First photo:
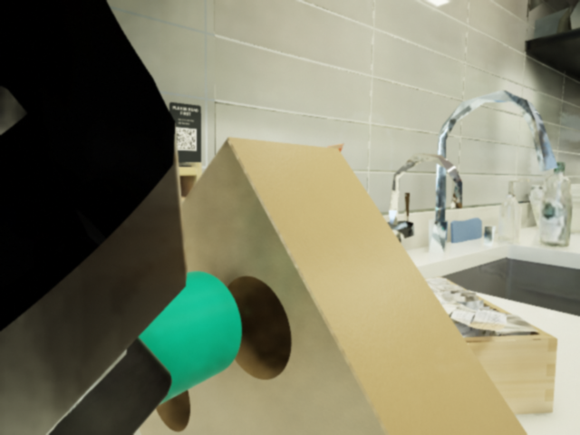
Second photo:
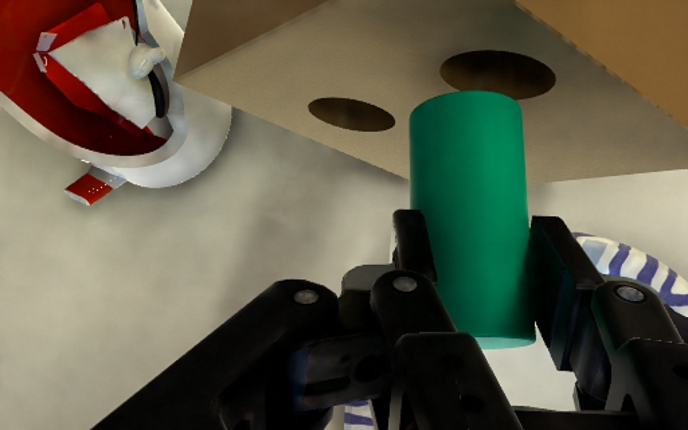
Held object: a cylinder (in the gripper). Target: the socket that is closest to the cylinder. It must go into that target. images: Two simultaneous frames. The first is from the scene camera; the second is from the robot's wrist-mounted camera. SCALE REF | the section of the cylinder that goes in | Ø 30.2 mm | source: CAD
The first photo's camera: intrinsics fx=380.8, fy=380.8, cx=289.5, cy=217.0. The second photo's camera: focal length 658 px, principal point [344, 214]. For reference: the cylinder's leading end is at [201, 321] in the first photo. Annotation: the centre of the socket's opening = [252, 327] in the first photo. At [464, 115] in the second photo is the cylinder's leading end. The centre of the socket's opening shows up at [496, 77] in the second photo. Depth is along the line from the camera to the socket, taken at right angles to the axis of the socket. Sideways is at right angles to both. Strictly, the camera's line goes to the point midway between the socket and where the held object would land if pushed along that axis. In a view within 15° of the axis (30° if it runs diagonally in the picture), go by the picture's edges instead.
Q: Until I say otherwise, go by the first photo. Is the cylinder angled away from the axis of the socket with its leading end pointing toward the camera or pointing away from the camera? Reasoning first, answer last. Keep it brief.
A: Leading end at [201, 321]
10 mm back along its center line: [175, 331]
If it were straight, that would be at [170, 332]
The difference has a component of 3.6 px toward the camera
At about 1.89 px/mm, that's 3.6 / 1.89 = 1.9 mm
Its tail end leans asin(1.9 / 10) = 11° that way, so its leading end points away from the camera
So: away
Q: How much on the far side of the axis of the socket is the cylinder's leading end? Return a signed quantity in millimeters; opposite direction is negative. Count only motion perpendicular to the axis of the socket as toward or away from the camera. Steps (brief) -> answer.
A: The first photo: leading end at [201, 321], socket at [252, 327]
The second photo: leading end at [464, 115], socket at [496, 77]
Let g be the gap along the axis, d the offset away from the first photo's camera, and s the offset downward in the first photo
s ≈ -6.4 mm
In the first photo it looks 13.2 mm out along the axis: 0.78 g + 0.62 d + 0.02 s = 13.2
In the second photo it looks -6.9 mm across the axis (right is positive): -0.87 d + 0.5 s = -6.9
Solving: g = 13.7 mm, d = 4.3 mm
So: 4.3
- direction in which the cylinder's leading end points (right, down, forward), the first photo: [0.52, -0.03, 0.85]
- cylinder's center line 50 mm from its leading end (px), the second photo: [472, 298]
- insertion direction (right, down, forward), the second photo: [0.18, -0.96, 0.20]
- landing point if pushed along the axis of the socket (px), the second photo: [471, 69]
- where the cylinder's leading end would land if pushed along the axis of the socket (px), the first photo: [238, 310]
